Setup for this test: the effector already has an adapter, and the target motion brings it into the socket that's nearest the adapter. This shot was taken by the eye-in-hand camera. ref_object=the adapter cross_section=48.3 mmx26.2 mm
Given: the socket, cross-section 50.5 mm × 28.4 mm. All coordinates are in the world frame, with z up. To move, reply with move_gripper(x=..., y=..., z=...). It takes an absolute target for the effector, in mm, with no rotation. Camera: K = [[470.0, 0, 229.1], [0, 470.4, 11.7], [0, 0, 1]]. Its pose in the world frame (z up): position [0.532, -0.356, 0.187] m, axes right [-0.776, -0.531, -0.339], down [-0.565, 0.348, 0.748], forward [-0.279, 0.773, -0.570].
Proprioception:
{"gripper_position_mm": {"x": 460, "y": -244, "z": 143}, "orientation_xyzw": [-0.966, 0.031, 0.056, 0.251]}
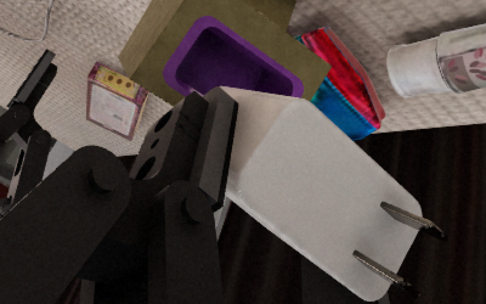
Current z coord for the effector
143 mm
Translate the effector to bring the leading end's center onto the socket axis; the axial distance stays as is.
move_gripper(x=458, y=-253, z=126)
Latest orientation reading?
[-0.966, 0.031, 0.056, 0.251]
